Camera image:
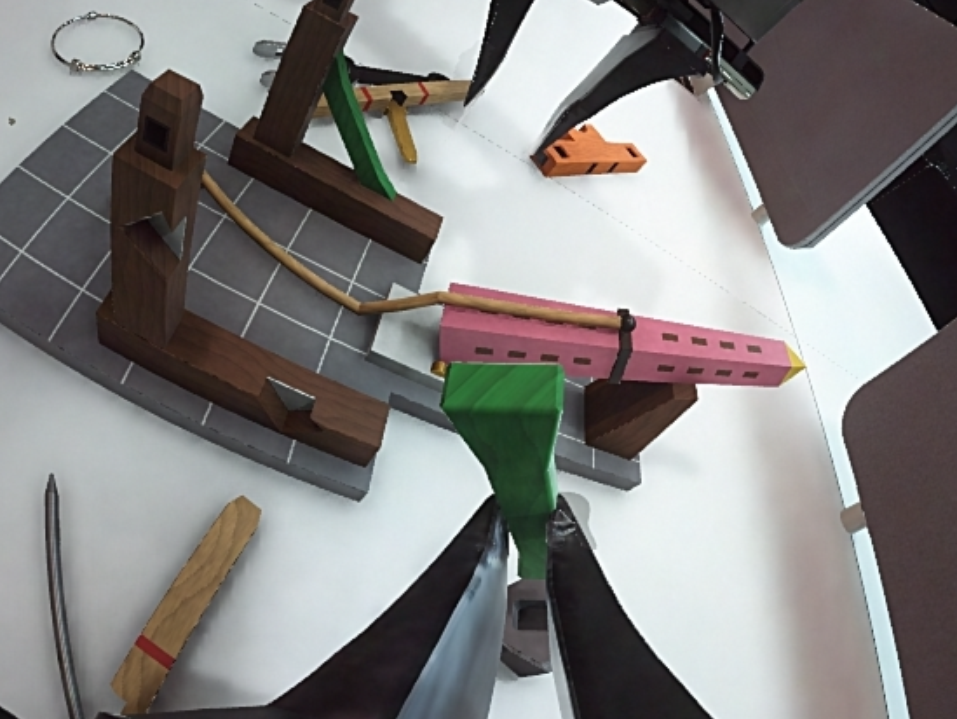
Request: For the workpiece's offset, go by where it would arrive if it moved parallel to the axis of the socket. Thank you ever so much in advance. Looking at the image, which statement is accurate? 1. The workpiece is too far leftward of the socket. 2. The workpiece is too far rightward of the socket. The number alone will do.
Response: 2
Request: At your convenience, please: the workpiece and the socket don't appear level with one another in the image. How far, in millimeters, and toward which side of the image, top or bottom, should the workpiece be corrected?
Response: Toward the bottom, 7 mm
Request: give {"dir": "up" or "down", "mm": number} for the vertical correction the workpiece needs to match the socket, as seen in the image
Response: {"dir": "down", "mm": 7}
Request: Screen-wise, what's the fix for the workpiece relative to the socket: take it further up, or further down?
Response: Take it further down on the screen.
